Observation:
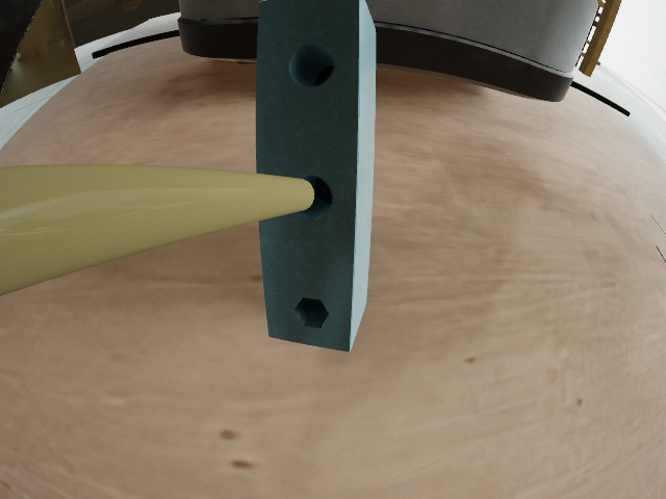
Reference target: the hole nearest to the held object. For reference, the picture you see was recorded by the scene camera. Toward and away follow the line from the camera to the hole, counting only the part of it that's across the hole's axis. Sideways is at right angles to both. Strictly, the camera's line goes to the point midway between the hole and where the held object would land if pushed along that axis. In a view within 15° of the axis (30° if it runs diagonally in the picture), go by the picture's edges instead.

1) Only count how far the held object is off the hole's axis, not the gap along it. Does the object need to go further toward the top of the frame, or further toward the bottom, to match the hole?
Further toward the bottom
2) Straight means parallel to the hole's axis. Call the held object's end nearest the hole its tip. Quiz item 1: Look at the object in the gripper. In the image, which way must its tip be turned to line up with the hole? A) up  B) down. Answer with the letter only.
A
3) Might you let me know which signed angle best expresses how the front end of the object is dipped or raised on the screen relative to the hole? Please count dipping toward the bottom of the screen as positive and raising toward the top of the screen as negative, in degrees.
+11°
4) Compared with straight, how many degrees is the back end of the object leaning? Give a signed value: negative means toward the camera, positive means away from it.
+7°
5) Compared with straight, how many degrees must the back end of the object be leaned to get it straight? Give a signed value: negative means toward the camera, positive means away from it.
-7°
